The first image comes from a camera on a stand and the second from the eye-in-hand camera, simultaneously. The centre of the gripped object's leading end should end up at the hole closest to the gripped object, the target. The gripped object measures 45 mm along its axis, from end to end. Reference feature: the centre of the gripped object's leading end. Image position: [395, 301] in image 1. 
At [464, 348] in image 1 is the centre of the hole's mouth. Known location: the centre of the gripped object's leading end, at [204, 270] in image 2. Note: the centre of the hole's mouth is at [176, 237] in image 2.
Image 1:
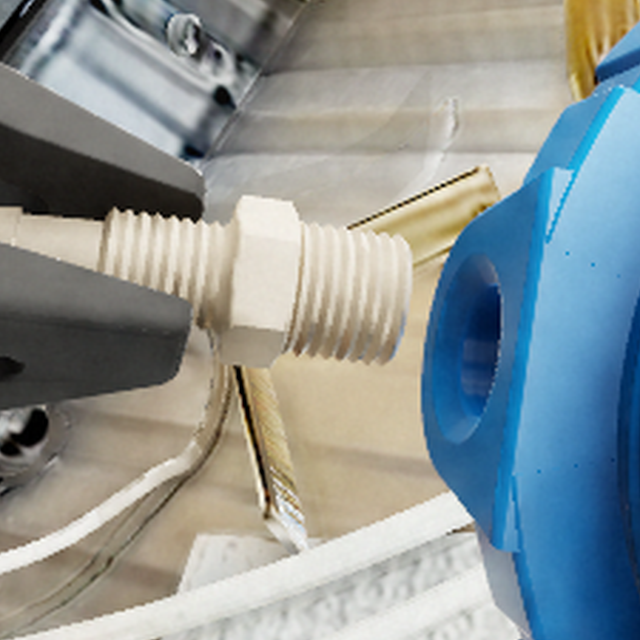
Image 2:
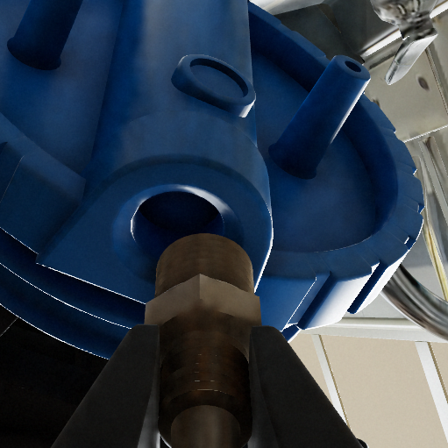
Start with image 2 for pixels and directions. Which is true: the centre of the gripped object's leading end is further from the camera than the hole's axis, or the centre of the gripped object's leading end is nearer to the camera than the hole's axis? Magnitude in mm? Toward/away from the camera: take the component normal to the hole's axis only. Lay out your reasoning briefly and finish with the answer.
Image 2: leading end at [204, 270], hole at [176, 237]
Image 1: leading end at [395, 301], hole at [464, 348]
Let g be the gap along the axis, d the offset away from image 2's camera, and s the offset to the right in image 2
s ≈ 4.1 mm
In image 2 it looks 4.2 mm out along the axis: 0.62 g + 0.79 d - 0.02 s = 4.2
In image 1 it looks 7.4 mm out along the axis: 0.95 g - 0.3 d + 0.13 s = 7.4
Solving: g = 7.2 mm, d = -0.2 mm
So: 0.2 mm nearer
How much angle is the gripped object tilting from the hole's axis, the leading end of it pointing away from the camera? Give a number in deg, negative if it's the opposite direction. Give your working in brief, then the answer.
If it were straight, the gripped object would be seen about 40° from end-on
It's seen about 37° from end-on
Its tail end leans 40 - 37 = 3° nearer to the camera, so its leading end points further from the camera
So: +3
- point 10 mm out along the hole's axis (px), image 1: [367, 335]
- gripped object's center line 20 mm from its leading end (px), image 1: [195, 274]
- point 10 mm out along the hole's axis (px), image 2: [174, 283]
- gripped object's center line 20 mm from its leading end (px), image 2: [205, 371]
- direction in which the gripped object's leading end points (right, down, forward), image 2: [0.03, -0.47, 0.88]
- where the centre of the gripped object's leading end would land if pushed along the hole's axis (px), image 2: [204, 237]
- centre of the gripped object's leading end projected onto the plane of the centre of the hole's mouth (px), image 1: [464, 311]
